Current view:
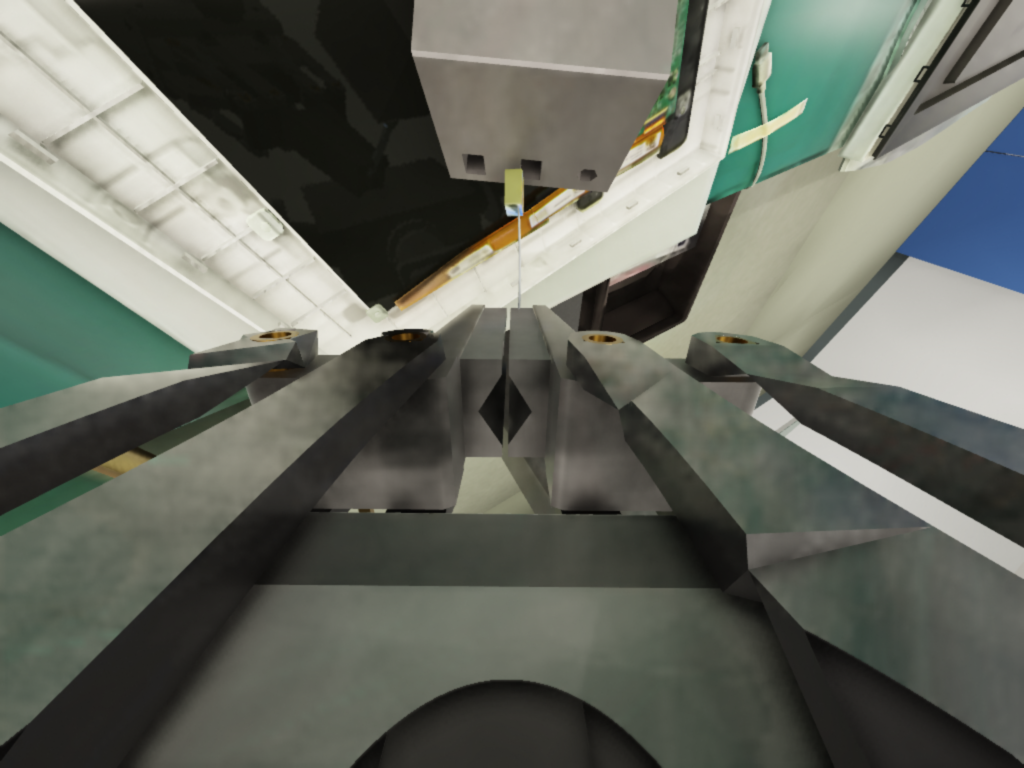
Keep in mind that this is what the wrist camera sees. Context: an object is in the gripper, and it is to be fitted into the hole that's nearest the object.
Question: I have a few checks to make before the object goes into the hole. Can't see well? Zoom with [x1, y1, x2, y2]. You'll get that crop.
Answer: [430, 110, 590, 270]
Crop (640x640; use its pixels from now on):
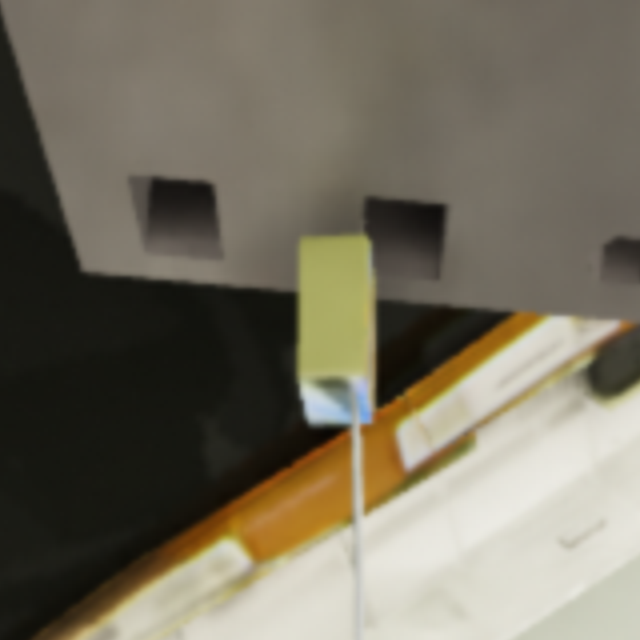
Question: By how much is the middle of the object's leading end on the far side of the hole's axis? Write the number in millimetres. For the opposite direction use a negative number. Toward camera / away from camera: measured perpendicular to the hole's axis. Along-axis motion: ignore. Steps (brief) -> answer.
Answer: Leading end at (339, 262), hole at (403, 240)
Gap along the axis ≈ 2.3 mm
Pushed straight in, it lands at (341, 234)
Its miss has a component of 0.2 px closer to the camera
Scale that way ≈ 7.77 px/mm
Offset = 0.2 / 7.77 = 0.0 mm
Answer: 0.0
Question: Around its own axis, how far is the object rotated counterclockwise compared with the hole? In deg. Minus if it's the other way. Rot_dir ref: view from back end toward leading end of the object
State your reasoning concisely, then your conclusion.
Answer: Across its leading end, its midline runs from (306, 264) to (372, 260)
Matched to the hole, that would run from (305, 261) to (372, 262)
So it's rolled about 6° counterclockwise
Answer: 6
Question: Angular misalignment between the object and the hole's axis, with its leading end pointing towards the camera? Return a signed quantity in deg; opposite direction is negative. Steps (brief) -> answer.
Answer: Leading end at (339, 262)
20 mm back along its center line: (336, 509)
If it were straight, that would be at (317, 507)
The difference has a component of 1.1 px farther from the camera
At about 5.1 px/mm, that's 1.1 / 5.1 = 0.2 mm
Its back end leans asin(0.2 / 20) = 1° that way, so its leading end points closer to the camera
Answer: 1
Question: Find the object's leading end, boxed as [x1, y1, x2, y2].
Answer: [299, 227, 375, 294]
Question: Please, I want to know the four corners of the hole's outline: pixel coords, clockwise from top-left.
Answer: (363, 196), (450, 204), (439, 281), (360, 273)
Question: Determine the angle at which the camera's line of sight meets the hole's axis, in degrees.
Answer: 58°
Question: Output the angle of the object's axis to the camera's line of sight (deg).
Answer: 59°
